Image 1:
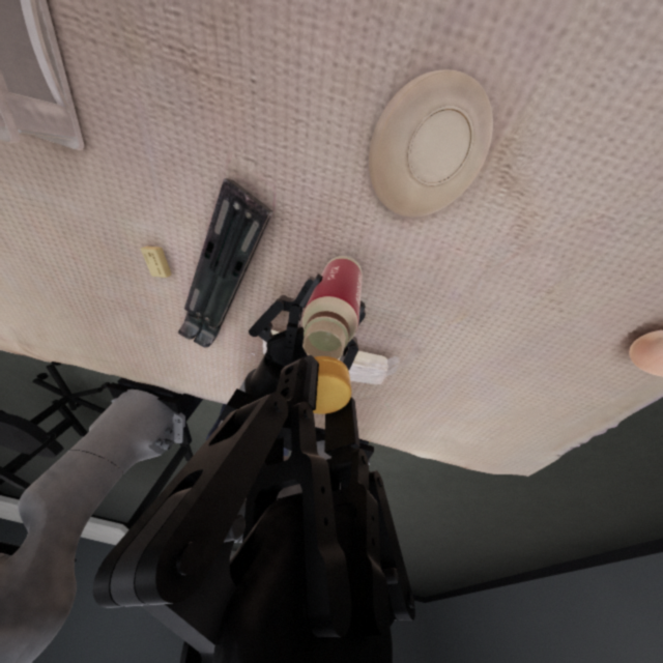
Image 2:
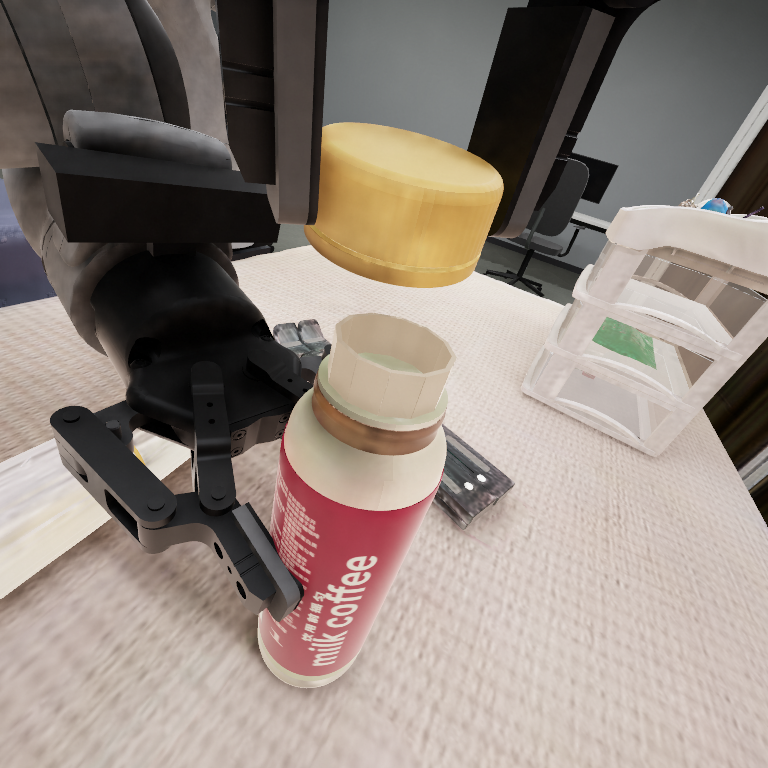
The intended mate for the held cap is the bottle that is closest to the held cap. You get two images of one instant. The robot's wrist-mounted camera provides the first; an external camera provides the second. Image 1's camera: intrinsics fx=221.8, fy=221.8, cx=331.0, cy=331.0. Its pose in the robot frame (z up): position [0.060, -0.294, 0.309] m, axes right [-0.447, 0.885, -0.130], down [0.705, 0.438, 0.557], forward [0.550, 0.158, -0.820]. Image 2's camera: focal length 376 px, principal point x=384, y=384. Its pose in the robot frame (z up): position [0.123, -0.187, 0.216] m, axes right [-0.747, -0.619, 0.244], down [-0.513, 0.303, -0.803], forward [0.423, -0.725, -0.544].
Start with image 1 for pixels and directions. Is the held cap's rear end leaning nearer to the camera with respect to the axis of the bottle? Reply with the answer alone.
yes

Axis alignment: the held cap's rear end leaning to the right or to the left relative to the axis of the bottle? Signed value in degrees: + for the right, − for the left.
11

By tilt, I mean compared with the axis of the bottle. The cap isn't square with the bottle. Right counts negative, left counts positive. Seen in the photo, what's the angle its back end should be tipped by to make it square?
11°

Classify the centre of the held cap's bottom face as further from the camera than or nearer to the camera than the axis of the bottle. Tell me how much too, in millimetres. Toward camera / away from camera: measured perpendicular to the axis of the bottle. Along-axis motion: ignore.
further, 6.9 mm

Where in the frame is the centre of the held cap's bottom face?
x=322, y=376

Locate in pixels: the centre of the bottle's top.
x=323, y=346

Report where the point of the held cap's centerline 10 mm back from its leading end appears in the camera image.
x=322, y=387

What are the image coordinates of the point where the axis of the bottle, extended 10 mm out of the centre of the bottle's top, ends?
x=321, y=355

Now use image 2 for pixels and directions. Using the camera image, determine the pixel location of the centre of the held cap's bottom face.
x=392, y=240

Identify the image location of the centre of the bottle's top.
x=397, y=340

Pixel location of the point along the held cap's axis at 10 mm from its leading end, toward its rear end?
x=402, y=195

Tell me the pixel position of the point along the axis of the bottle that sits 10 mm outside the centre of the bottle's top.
x=407, y=307

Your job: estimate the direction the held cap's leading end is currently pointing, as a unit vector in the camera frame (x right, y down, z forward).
[-0.20, 0.69, 0.69]

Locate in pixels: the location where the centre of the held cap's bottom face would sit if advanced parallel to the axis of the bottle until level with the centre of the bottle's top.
x=367, y=336

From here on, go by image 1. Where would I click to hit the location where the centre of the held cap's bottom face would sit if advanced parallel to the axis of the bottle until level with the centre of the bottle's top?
x=327, y=354

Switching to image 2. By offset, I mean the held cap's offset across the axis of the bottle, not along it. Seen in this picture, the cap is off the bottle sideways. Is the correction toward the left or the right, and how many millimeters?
Toward the right, 7.9 mm

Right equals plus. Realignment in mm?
7.9 mm
